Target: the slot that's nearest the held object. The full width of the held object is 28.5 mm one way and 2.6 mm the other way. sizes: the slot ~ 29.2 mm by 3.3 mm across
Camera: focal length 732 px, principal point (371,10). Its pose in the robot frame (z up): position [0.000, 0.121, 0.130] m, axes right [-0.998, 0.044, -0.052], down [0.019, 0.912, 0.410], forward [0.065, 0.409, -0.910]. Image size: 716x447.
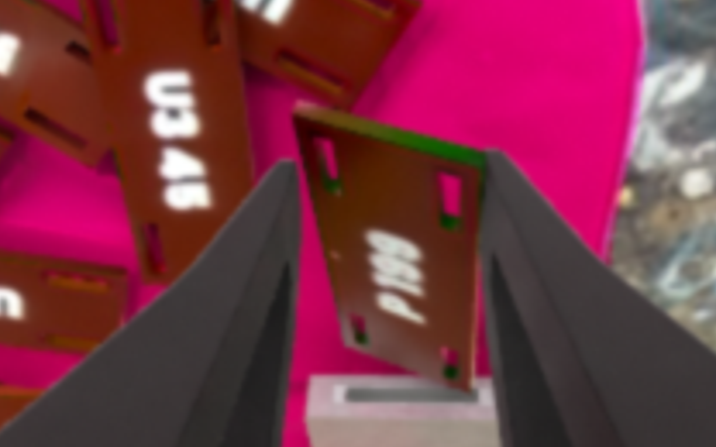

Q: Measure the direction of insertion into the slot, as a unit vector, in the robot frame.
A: [-0.01, 0.98, -0.20]
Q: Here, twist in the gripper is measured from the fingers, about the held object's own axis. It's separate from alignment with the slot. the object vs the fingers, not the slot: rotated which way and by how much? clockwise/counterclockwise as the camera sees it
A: clockwise, 21°
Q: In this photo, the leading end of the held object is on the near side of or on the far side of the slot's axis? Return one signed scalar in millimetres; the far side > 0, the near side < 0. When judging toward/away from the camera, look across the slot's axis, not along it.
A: 2.1
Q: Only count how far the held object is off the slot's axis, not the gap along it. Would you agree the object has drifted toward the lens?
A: No
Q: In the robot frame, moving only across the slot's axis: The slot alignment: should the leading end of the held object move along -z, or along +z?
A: +z
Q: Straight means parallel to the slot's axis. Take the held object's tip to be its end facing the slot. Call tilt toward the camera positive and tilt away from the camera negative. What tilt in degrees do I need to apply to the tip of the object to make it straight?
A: +7°
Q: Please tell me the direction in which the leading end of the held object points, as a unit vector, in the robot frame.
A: [-0.02, 0.95, -0.32]
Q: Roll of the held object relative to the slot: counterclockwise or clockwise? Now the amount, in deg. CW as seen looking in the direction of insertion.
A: clockwise, 20°
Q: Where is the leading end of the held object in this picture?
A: (407,363)
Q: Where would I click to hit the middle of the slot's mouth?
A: (411,395)
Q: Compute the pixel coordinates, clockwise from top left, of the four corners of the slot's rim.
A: (346,386), (478,388), (479,403), (345,401)
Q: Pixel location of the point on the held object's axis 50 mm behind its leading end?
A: (395,242)
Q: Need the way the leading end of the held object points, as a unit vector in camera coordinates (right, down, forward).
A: [0.07, 0.73, 0.68]
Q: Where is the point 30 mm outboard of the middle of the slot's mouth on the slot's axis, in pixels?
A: (407,317)
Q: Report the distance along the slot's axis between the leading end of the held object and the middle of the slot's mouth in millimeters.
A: 9.4 mm
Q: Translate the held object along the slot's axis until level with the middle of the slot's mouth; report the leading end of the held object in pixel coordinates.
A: (409,385)
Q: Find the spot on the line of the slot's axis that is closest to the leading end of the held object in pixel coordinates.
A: (410,372)
